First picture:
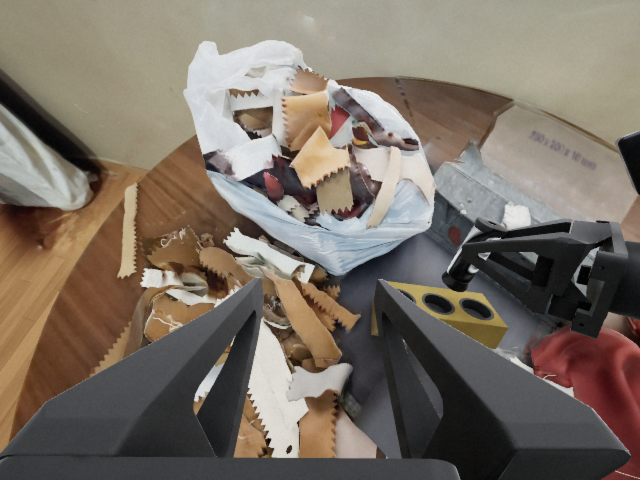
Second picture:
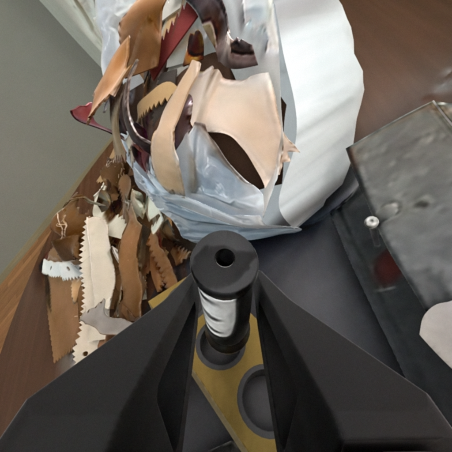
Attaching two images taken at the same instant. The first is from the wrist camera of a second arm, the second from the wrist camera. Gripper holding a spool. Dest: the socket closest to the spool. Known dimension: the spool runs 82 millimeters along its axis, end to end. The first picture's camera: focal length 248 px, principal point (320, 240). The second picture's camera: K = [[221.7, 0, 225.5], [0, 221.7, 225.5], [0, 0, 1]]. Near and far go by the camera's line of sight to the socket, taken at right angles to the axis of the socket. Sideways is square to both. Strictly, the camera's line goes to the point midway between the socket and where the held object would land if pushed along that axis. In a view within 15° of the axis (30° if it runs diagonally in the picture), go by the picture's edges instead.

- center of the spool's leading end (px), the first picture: (453, 283)
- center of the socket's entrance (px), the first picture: (437, 303)
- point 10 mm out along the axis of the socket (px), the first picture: (440, 297)
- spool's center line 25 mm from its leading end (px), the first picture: (463, 267)
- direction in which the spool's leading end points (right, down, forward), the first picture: [-0.19, 0.82, 0.54]
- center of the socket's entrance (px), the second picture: (220, 341)
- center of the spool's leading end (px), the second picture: (227, 329)
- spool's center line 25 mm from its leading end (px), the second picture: (227, 315)
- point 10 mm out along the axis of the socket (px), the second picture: (220, 335)
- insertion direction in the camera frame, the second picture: [0.01, 0.77, 0.64]
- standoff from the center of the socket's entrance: 31.0 mm
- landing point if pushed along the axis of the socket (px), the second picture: (228, 349)
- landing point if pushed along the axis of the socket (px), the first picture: (444, 304)
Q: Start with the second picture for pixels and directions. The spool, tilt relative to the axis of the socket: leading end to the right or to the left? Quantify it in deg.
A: 0°
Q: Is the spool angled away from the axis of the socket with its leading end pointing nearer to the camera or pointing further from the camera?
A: further
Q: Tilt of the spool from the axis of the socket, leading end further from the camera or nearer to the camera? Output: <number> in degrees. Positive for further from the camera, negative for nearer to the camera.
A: 8
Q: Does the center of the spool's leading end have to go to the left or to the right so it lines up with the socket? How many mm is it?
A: left, 5.1 mm
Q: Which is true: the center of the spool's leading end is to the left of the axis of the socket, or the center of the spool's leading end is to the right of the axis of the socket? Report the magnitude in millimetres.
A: right, 5.1 mm
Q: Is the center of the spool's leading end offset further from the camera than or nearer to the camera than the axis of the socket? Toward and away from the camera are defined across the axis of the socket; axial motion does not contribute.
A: nearer
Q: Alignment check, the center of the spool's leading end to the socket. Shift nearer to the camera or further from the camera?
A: further
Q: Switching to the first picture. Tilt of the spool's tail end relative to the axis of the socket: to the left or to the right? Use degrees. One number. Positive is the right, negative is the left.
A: 8
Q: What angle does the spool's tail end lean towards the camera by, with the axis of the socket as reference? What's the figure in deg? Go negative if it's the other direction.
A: 2
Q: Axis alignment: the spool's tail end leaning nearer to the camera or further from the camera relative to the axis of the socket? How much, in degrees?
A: nearer, 2°
